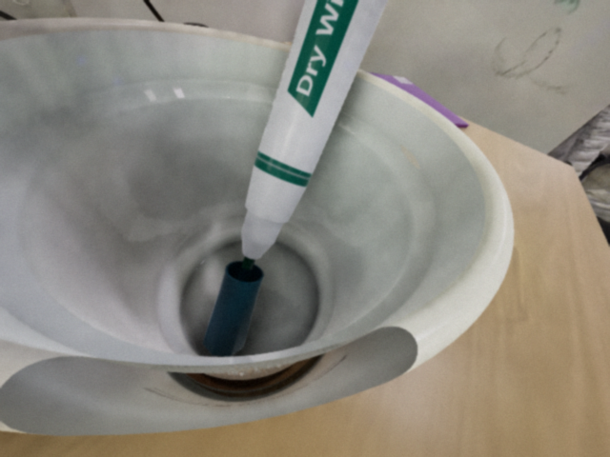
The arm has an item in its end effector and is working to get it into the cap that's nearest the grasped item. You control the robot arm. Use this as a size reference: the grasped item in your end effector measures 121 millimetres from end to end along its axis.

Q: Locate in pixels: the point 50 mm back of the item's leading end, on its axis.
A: (296,136)
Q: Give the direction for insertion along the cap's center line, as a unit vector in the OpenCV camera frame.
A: [-0.34, 0.89, 0.30]
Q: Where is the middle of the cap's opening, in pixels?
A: (245,271)
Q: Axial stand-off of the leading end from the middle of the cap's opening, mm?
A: 0.7 mm
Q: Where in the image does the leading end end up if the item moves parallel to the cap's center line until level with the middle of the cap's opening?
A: (245,271)
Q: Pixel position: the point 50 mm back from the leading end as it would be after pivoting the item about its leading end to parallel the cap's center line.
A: (288,133)
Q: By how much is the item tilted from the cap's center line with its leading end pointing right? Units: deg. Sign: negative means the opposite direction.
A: -3.0
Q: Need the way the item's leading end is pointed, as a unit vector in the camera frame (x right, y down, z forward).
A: [-0.39, 0.87, 0.31]
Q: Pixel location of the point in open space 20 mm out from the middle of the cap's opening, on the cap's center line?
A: (259,223)
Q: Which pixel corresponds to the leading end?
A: (246,269)
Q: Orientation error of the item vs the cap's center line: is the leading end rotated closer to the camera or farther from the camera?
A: farther
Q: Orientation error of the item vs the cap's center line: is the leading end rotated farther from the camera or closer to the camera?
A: farther
